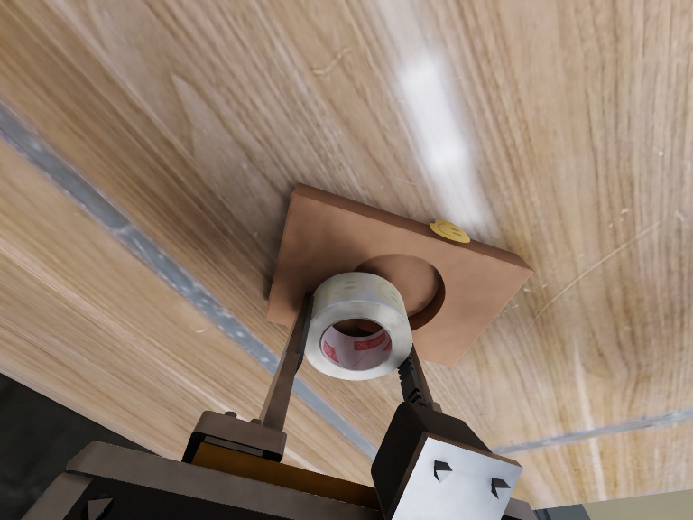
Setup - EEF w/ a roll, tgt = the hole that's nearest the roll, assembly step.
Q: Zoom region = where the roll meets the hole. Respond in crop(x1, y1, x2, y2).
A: crop(240, 160, 520, 440)
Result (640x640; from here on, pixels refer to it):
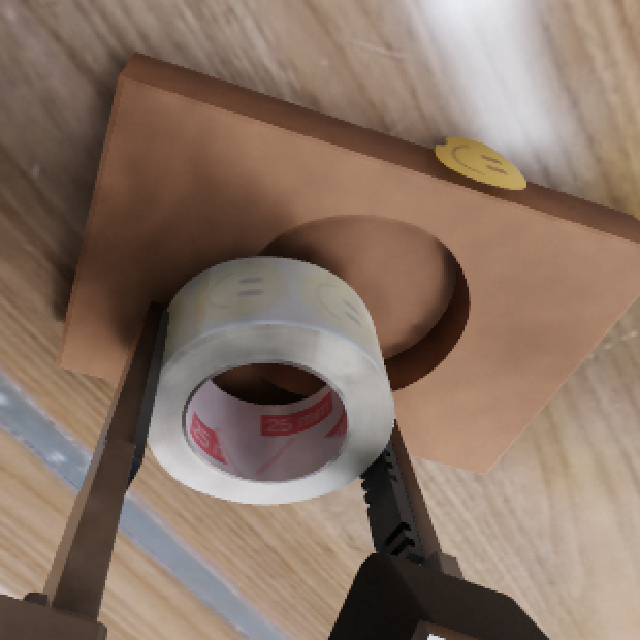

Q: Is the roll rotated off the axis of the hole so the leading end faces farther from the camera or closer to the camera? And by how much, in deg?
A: Farther, 1 degree

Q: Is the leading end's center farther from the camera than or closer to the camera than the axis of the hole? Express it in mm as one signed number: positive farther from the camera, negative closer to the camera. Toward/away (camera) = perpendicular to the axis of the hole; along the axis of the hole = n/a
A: 7.9

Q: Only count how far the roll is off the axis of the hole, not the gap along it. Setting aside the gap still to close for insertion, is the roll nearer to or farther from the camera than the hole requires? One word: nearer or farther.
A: farther

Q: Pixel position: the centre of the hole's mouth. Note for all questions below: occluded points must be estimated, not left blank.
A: x=346, y=316

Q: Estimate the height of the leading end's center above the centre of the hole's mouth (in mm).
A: 2.2 mm

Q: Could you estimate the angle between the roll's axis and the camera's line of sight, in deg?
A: 41 degrees

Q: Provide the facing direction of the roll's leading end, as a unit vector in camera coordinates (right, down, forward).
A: [0.04, -0.50, 0.86]

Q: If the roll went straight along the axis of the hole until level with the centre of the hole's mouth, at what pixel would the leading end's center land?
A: x=264, y=342

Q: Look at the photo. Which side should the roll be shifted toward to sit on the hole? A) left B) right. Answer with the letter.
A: B

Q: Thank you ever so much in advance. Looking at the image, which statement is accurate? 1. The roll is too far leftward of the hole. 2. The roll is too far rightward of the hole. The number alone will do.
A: 1

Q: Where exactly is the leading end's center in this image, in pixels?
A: x=264, y=347
